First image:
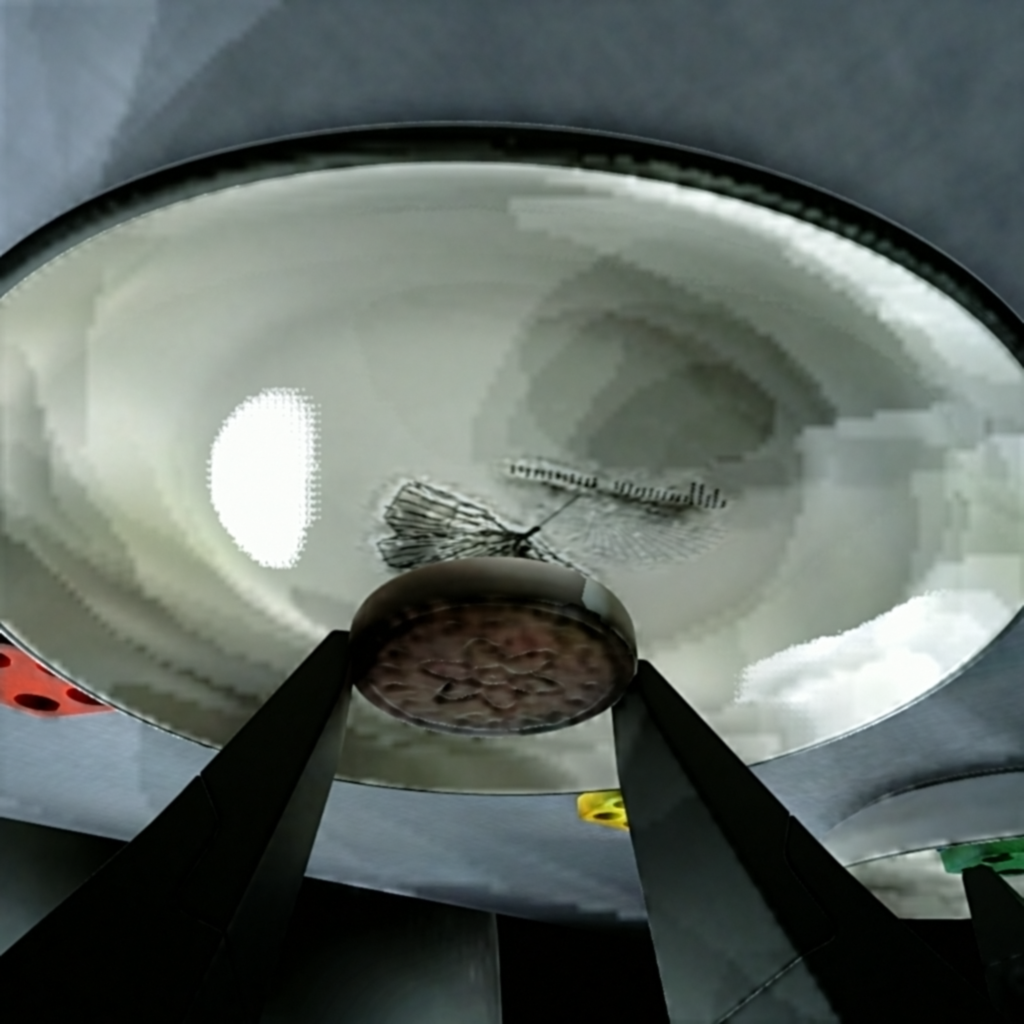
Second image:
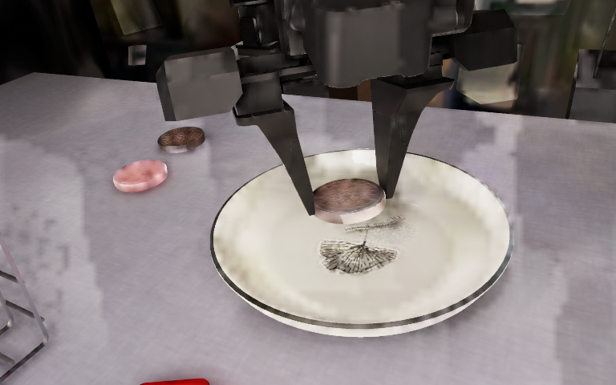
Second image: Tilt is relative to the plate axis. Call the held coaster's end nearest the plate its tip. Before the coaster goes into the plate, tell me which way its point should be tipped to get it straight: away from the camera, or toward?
Away
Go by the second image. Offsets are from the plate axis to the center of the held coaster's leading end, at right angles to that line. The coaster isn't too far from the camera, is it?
Yes, it is.
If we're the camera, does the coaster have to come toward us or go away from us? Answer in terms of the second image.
toward us
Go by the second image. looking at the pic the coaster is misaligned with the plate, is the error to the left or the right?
to the left
